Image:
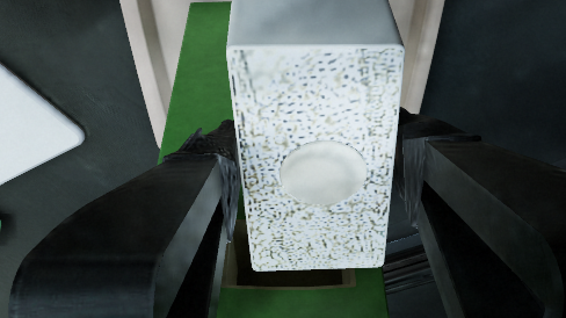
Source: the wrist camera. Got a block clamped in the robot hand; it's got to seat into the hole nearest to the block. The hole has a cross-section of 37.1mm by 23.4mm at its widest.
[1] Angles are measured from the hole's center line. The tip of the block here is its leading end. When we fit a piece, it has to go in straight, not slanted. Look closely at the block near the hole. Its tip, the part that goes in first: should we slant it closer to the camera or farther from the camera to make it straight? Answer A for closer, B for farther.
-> B
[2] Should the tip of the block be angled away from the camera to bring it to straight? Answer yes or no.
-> yes
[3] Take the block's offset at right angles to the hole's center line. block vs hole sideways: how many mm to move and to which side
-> 8.3 mm, left
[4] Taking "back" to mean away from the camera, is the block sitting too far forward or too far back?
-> too far forward
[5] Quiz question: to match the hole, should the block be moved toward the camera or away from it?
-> Away from it
